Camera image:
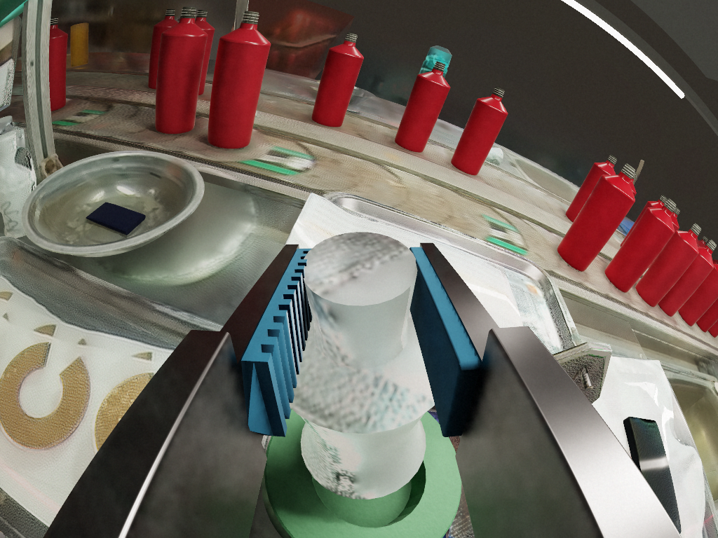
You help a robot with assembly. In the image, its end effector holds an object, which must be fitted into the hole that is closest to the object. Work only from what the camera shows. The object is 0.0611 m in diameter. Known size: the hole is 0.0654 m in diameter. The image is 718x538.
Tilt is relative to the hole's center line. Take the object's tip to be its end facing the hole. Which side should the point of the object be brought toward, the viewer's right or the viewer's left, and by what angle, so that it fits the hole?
The viewer's left, 18°
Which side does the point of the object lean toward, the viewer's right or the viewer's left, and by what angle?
The viewer's right, 18°
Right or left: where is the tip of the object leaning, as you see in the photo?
right
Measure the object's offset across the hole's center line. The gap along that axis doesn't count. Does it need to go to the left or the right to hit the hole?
right
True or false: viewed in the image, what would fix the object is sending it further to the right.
True
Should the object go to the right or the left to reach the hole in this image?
The right
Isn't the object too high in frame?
Yes
